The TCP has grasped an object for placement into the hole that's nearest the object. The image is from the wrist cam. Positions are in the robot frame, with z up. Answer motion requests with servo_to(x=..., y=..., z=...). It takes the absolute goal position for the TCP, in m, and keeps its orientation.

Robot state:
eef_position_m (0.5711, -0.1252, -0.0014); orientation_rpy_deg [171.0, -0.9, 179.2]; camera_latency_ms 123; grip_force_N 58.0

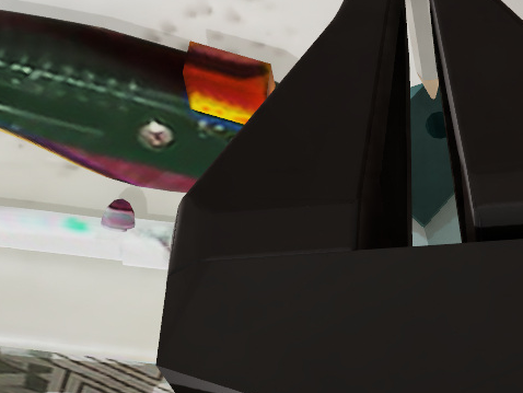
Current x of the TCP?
0.5711 m
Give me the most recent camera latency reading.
123 ms
